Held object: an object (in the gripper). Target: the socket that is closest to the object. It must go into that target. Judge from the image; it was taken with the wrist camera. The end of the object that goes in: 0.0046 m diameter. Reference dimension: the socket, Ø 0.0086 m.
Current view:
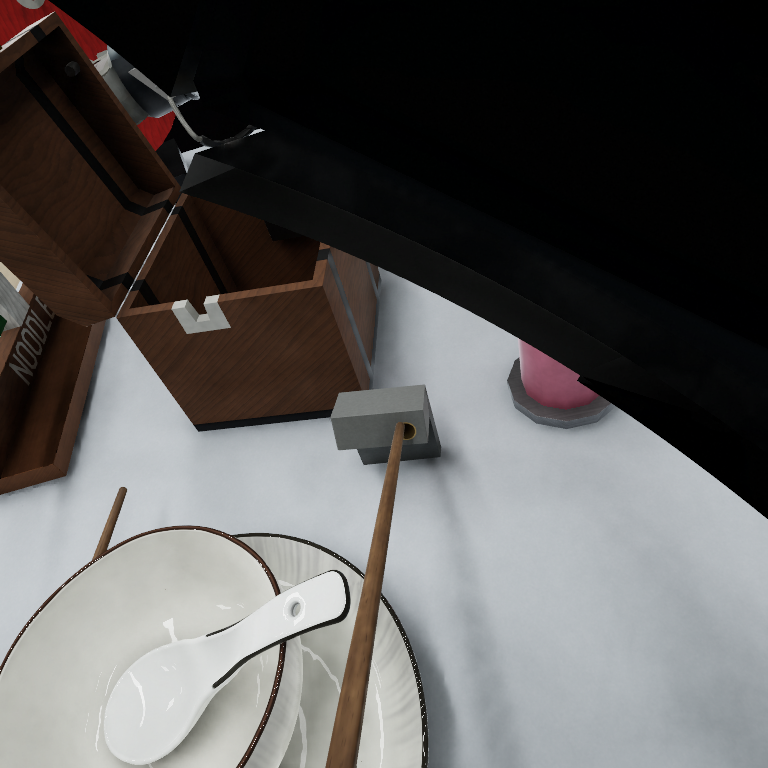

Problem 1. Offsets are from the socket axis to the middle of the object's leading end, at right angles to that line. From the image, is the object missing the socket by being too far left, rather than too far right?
Yes

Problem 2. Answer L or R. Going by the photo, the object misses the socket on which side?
L

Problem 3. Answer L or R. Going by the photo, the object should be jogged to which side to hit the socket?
R

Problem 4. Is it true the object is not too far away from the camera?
Yes

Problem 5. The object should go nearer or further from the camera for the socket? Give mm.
Further, 3.6 mm.

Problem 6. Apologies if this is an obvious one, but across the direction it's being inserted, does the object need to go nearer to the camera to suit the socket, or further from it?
further

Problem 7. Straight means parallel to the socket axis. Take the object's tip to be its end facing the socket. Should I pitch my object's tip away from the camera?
No.

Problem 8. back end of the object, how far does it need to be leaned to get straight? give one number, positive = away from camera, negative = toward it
+3°
